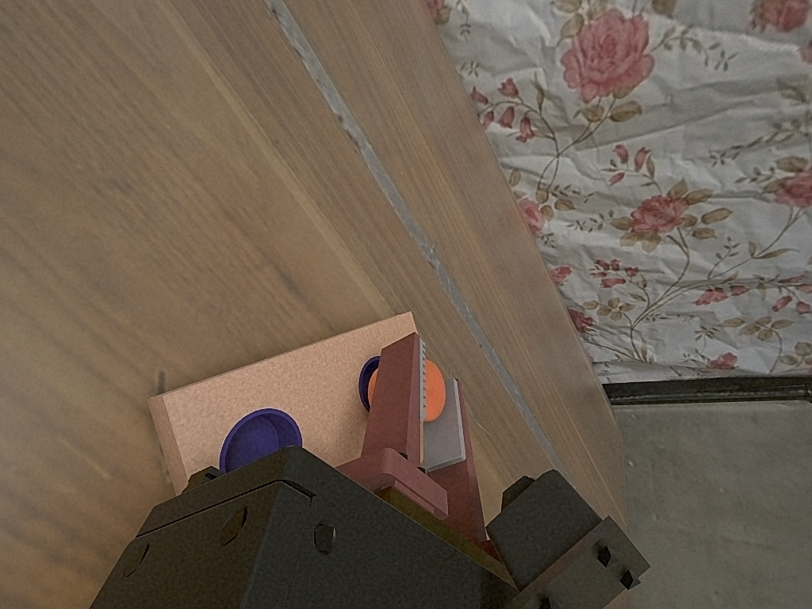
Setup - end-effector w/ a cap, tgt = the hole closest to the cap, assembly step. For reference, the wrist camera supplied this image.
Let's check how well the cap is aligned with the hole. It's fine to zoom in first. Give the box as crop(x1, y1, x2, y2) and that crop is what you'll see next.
crop(290, 310, 450, 470)
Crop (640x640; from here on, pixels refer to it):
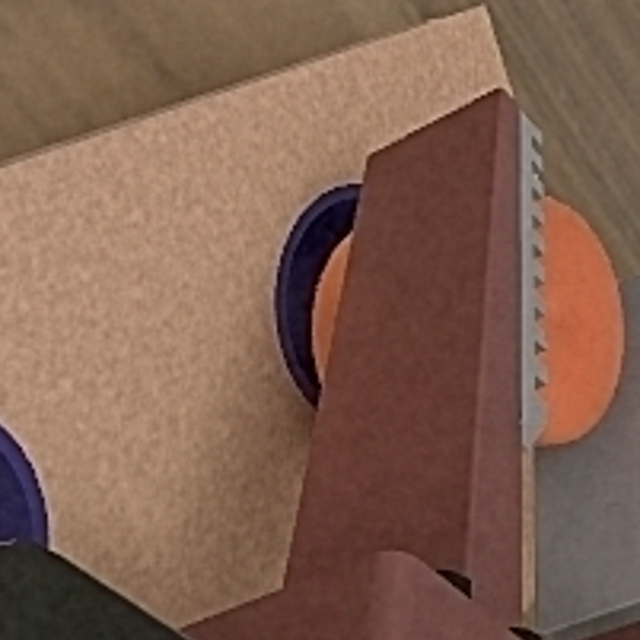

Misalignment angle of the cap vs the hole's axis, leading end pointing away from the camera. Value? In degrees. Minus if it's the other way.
-1

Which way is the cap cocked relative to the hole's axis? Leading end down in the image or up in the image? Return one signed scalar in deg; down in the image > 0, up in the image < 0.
1

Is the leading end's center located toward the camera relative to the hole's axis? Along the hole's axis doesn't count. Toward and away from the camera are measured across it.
yes

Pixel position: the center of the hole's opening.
(366, 304)

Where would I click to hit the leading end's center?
(394, 334)

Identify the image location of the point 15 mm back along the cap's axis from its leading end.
(490, 323)

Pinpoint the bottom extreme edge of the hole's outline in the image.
(375, 416)

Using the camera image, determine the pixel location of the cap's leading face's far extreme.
(467, 326)

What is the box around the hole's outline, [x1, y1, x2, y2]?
[286, 197, 438, 416]

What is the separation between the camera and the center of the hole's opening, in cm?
18.2 cm

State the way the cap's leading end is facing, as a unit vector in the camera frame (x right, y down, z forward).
[-0.76, 0.25, 0.60]

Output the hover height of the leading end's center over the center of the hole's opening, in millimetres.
11.0 mm

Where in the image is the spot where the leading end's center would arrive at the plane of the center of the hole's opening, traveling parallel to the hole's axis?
(331, 340)

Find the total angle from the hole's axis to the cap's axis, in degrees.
1 degree
